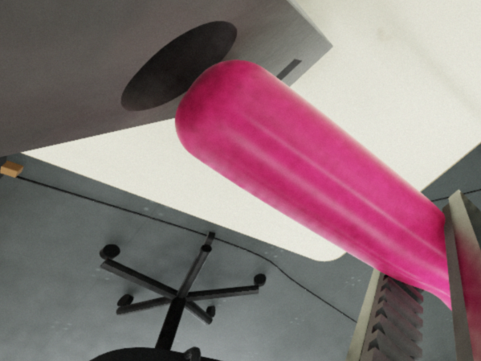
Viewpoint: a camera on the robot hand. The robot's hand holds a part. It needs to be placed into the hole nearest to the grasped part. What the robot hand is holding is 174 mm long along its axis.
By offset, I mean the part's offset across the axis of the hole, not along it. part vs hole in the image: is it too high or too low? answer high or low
low

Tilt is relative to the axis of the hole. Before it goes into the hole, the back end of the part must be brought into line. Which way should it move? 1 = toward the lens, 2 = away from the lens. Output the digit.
1

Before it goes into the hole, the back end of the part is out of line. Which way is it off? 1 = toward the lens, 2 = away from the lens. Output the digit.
2

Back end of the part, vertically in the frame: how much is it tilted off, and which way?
11°, up

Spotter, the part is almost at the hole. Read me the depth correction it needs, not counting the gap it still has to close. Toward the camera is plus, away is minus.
+3.4 mm

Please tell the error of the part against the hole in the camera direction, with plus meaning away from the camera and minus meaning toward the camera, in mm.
+3.4 mm

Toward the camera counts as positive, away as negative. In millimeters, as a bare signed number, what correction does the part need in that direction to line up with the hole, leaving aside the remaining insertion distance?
3.4
